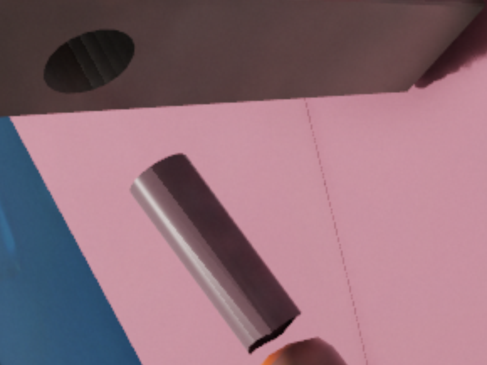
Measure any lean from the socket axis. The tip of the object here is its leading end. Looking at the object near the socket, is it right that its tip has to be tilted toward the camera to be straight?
No

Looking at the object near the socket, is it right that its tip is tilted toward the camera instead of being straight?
Yes

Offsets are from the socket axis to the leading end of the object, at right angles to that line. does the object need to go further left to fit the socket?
yes

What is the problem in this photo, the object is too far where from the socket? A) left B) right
B

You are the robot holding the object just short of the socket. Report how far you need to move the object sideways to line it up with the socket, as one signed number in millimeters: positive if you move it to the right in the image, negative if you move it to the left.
-0.7 mm

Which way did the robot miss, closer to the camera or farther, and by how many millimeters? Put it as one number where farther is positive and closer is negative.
+7.4 mm

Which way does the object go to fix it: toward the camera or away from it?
Toward the camera, 7.4 mm.

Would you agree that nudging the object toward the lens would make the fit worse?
No

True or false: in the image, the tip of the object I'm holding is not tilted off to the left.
False
